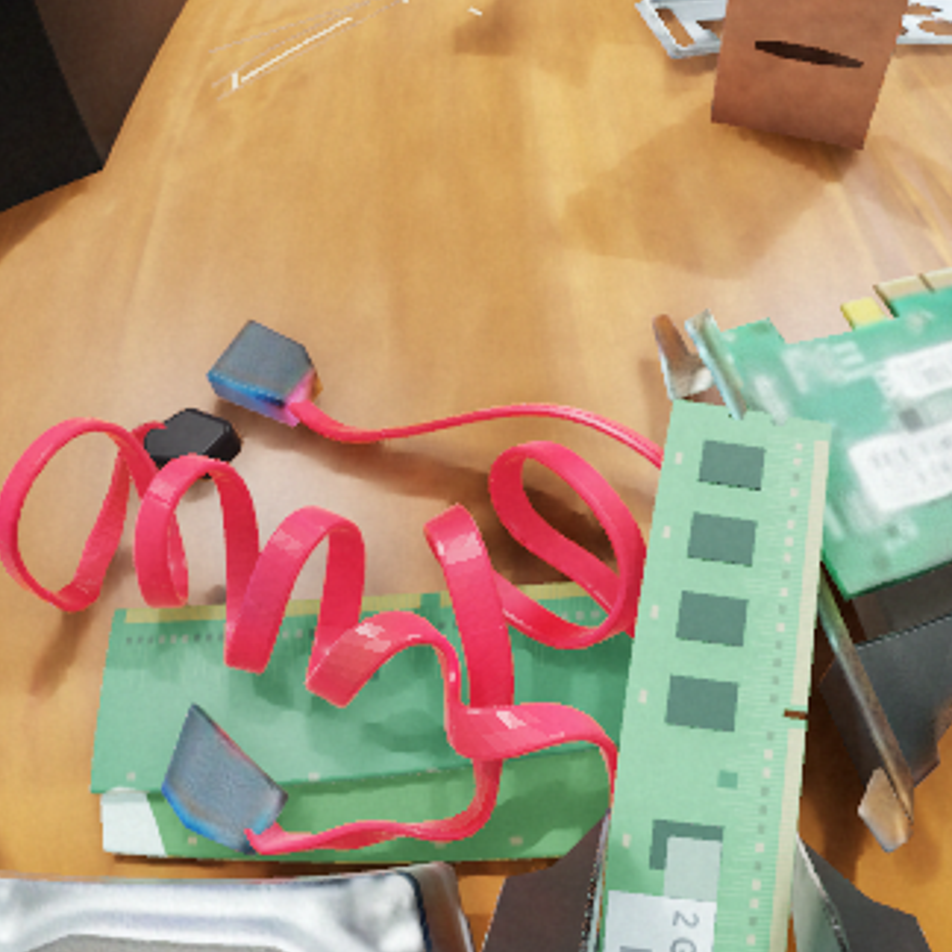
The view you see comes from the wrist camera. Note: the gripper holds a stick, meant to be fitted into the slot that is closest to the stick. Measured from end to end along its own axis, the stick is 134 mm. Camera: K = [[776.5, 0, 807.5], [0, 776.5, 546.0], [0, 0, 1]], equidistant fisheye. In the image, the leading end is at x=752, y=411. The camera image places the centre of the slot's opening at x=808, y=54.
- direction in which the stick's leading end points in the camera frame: [0.10, -0.93, 0.34]
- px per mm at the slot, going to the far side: 2.7
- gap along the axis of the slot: 135.6 mm
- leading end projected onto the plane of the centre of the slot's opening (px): x=811, y=55
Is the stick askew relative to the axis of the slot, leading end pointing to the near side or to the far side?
near side
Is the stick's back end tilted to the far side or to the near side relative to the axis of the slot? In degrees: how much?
5° to the far side
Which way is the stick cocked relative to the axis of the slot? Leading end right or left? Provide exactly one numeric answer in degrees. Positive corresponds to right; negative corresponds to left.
0
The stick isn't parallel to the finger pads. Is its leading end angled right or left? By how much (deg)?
1° right
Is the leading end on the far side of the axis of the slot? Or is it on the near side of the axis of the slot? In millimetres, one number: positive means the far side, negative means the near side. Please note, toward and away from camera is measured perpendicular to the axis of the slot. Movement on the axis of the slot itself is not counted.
0.1
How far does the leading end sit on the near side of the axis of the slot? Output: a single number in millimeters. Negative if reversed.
-0.1
